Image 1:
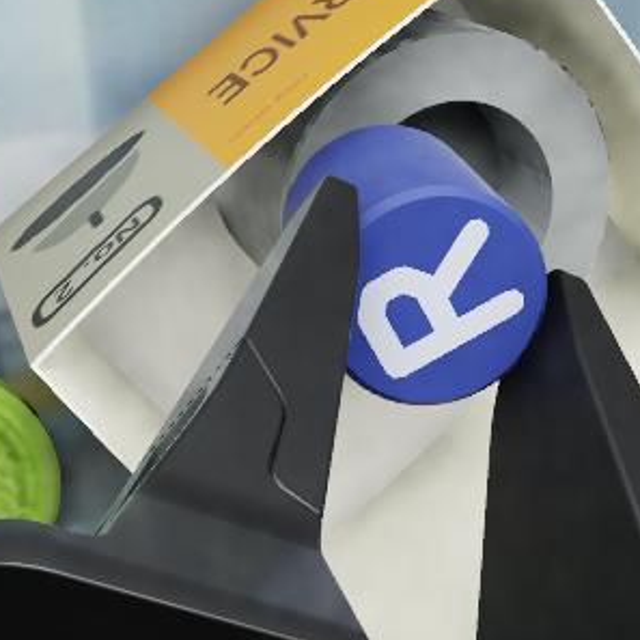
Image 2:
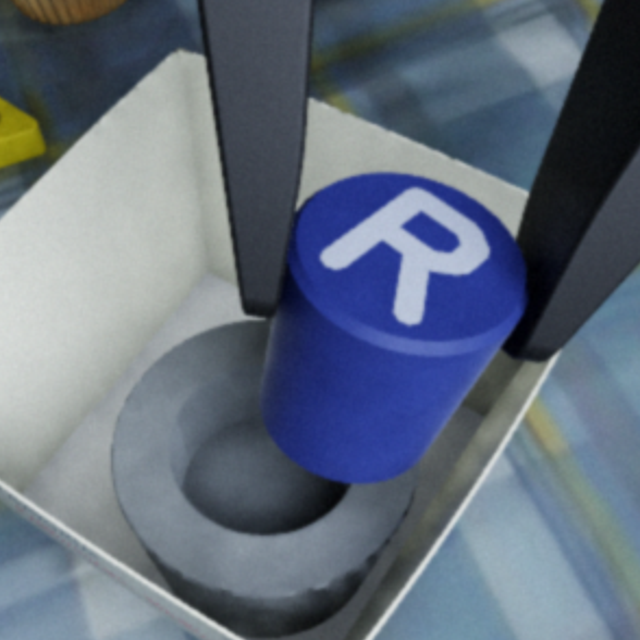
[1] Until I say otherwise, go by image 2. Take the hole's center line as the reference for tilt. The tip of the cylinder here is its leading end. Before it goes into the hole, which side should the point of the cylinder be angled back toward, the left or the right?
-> It should be angled back toward the right.

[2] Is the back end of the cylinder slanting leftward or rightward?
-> It slants rightward.

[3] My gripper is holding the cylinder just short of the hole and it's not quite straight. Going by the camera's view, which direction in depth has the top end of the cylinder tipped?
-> Away from the camera

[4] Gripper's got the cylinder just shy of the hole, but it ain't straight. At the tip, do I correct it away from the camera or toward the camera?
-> Away

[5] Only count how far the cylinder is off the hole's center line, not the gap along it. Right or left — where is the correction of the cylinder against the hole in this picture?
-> Left

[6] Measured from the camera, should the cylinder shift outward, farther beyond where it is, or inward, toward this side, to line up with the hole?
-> Inward

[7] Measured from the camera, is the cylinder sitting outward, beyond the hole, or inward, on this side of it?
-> Outward
